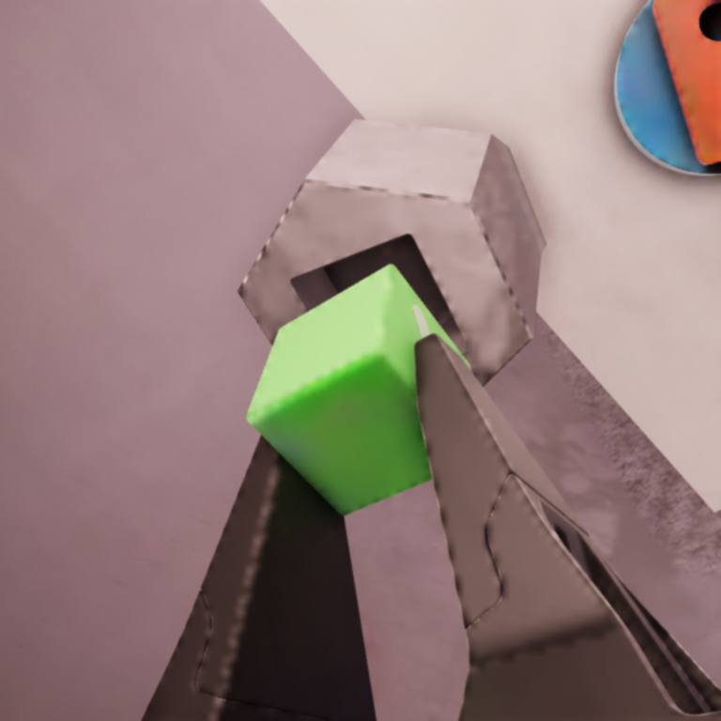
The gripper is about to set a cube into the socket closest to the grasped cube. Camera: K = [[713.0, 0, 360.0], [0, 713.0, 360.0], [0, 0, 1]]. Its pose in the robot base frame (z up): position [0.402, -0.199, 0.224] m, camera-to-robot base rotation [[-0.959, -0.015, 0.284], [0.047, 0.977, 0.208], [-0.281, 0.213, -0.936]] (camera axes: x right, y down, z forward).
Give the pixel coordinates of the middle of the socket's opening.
[379, 315]

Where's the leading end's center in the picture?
[374, 346]

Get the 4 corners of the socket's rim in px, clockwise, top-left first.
[288, 279], [410, 232], [470, 350], [352, 385]

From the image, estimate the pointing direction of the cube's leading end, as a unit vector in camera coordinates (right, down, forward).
[0.12, -0.58, 0.80]

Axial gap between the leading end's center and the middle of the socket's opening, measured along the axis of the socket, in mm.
16.6 mm

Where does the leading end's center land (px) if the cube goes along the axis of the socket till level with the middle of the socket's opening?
[392, 303]

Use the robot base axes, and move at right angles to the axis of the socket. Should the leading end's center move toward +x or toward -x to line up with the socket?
+x

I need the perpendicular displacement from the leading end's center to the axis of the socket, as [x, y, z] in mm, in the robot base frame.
[3.4, 2.6, -1.0]

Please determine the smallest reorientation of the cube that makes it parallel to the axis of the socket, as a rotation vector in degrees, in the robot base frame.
[2, 7, -3]

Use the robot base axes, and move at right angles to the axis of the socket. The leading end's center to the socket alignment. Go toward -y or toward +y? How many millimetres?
2.6 mm +y

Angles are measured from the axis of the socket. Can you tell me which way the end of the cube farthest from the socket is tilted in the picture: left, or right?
Right

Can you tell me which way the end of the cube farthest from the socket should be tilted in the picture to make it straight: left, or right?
Left

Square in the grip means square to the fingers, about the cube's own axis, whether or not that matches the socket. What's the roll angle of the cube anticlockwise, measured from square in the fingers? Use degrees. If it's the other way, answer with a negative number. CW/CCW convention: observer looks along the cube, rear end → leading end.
1

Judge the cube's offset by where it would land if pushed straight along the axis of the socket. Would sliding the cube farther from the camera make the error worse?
No

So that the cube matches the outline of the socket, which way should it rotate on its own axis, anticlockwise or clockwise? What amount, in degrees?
8 deg clockwise

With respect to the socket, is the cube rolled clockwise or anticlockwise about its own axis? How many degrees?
8 deg anticlockwise
